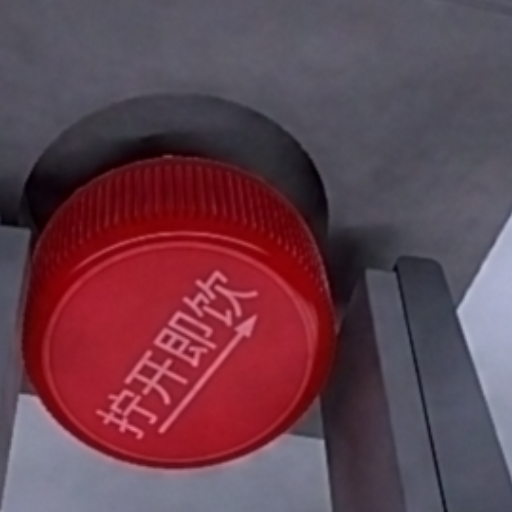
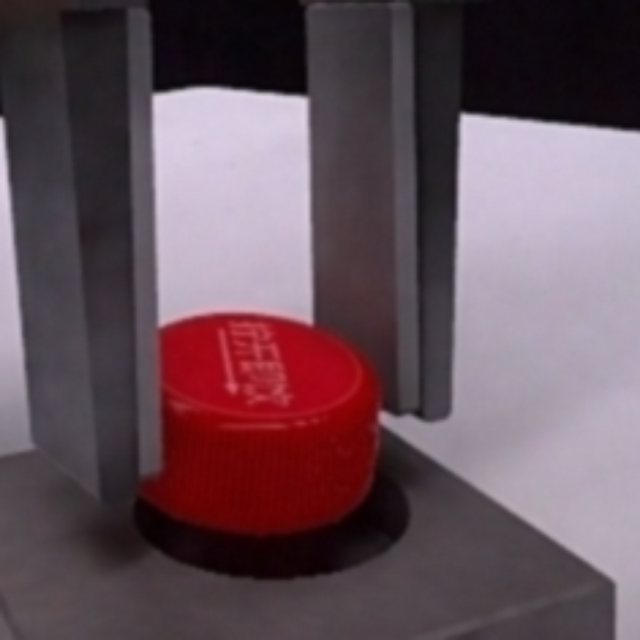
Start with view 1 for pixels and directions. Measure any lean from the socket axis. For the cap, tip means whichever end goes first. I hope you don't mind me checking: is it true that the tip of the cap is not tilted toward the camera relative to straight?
Yes

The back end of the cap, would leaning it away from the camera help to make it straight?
Yes

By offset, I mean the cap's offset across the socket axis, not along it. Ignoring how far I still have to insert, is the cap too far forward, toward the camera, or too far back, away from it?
It's too far back.

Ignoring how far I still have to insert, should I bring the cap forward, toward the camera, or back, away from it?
I should bring it forward.

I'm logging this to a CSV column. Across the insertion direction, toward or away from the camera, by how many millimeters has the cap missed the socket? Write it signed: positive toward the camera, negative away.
-4.4
